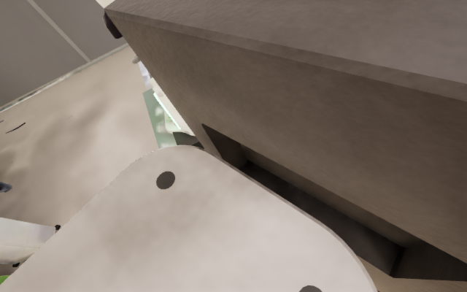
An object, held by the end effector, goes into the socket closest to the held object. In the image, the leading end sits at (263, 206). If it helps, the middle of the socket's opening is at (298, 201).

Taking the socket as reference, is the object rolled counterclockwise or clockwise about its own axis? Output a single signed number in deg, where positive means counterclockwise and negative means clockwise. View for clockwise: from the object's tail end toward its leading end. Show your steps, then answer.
Across its leading end, its midline runs from (213, 171) to (332, 254)
Matched to the socket, that would run from (214, 173) to (333, 253)
So it's rolled about 3° clockwise
Answer: -3
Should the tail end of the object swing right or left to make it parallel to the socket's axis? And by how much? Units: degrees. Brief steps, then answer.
Leading end at (263, 206)
20 mm back along its center line: (228, 258)
If it were straight, that would be at (229, 258)
The difference has a component of 1.2 px left
At about 3.28 px/mm, that's 1.2 / 3.28 = 0.4 mm
Its tail end leans asin(0.4 / 20) = 1° that way, so its leading end points right
Answer: 1° right
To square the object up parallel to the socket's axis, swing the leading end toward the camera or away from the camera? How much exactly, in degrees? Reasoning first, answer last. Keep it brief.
If it were straight, the object would be seen about 82° from end-on
It's seen about 77° from end-on
Its tail end leans 82 - 77 = 5° toward the camera, so its leading end points away from the camera
Answer: 5° toward
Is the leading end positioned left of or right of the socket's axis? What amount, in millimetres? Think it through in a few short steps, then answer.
Leading end at (263, 206), socket at (298, 201)
Gap along the axis ≈ 7.9 mm
Pushed straight in, it lands at (276, 188)
Its miss has a component of 25.7 px left
Scale that way ≈ 3.02 px/mm
Offset = 25.7 / 3.02 = 8.5 mm
Answer: 8.5 mm left
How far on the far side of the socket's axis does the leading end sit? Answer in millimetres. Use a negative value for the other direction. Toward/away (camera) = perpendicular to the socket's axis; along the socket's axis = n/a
+1.7
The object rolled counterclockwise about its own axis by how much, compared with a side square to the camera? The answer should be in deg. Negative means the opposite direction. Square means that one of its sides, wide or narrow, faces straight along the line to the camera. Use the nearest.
+11
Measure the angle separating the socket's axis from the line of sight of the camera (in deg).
76
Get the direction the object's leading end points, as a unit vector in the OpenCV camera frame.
[0.61, -0.71, 0.35]
